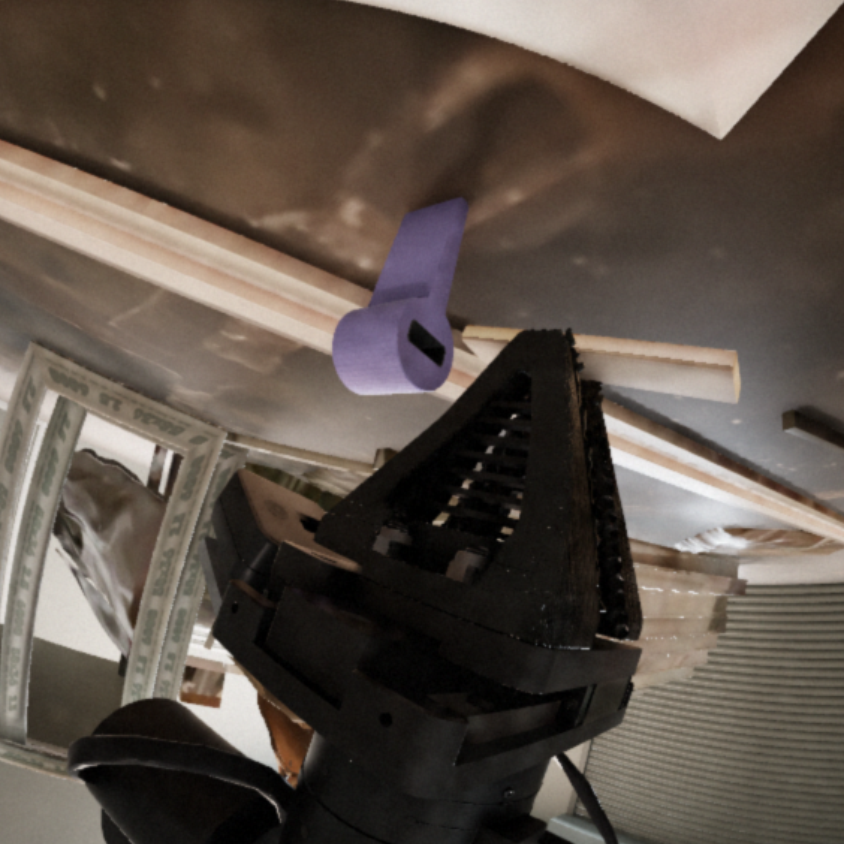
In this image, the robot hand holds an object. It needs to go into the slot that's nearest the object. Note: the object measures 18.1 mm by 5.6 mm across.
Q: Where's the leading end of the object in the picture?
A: (478, 346)

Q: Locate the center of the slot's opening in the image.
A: (427, 343)

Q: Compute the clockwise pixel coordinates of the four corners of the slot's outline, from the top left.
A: (413, 319), (445, 348), (440, 367), (407, 339)

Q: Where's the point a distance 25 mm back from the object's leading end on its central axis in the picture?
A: (544, 354)

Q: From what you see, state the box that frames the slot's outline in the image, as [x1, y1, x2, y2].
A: [407, 319, 445, 367]

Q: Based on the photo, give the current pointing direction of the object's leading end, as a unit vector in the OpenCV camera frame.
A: [-0.76, -0.13, 0.64]

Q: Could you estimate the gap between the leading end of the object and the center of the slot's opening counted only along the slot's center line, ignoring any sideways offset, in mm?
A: 21.6

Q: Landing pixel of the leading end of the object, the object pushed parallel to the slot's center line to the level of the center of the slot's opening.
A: (425, 352)

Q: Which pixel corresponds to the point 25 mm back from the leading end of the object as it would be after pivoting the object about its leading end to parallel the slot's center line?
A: (550, 339)

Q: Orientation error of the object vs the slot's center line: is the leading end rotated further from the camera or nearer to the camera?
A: further

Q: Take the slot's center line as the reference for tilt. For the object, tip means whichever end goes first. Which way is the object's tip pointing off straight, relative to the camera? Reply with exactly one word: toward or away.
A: away

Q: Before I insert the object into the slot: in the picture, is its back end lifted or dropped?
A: Dropped

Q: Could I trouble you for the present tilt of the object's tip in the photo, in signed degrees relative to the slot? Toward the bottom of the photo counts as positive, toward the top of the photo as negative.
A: -9°

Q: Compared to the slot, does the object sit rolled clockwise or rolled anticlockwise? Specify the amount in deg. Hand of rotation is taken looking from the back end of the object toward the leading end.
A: 3 degrees clockwise

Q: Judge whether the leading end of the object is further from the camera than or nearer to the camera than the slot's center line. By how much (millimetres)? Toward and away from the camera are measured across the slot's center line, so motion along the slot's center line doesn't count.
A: 2.0 mm nearer

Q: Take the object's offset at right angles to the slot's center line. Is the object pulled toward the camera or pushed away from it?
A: pulled
